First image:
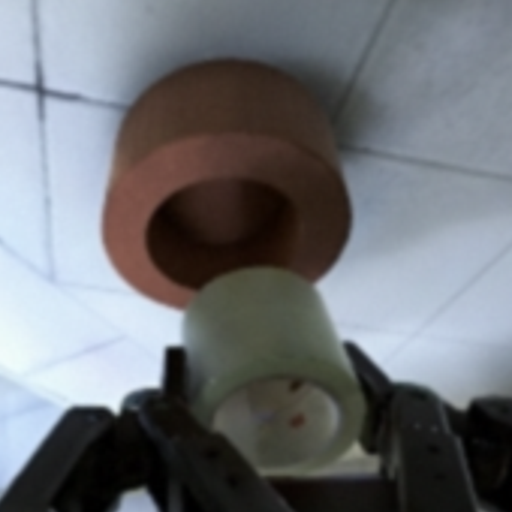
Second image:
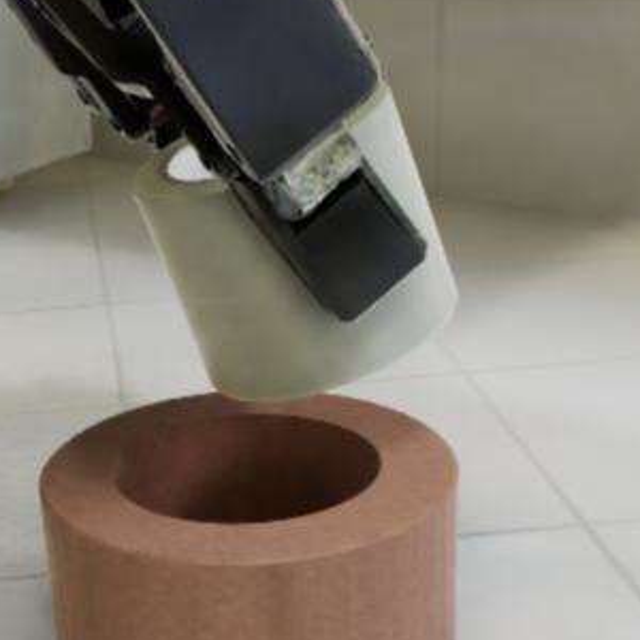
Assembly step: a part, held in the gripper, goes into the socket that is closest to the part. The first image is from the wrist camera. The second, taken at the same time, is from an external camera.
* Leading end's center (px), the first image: [253, 331]
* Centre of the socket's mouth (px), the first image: [223, 243]
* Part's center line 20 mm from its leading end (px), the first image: [260, 365]
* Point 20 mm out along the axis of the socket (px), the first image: [224, 285]
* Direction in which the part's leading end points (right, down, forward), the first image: [0.01, -0.62, 0.79]
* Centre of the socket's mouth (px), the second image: [244, 463]
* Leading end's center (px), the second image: [330, 335]
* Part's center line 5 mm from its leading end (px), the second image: [323, 315]
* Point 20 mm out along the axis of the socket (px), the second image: [240, 377]
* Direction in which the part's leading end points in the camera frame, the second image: [0.39, 0.83, 0.39]
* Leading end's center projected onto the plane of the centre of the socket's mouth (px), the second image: [332, 423]
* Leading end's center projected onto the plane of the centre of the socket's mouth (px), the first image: [250, 288]
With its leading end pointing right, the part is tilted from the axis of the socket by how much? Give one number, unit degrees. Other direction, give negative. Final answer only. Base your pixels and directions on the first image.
-5
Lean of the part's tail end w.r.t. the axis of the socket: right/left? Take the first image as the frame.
Right
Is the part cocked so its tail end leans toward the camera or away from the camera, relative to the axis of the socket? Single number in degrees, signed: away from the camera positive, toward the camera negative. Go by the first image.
-17
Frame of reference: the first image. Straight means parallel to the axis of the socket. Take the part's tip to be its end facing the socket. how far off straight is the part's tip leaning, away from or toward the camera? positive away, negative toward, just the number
+17°
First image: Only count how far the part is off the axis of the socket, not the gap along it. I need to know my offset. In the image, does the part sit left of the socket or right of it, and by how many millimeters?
Right of it, 9 mm
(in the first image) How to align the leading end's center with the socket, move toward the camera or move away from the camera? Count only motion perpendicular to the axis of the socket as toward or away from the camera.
Toward
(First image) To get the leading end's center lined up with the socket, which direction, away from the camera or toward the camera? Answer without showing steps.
Toward
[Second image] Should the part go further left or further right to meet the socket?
left
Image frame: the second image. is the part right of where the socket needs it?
yes
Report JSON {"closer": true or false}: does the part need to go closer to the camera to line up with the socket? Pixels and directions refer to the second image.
{"closer": true}
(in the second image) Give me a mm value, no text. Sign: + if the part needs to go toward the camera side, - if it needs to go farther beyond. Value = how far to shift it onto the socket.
21
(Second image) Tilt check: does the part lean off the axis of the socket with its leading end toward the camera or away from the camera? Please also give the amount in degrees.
4° away
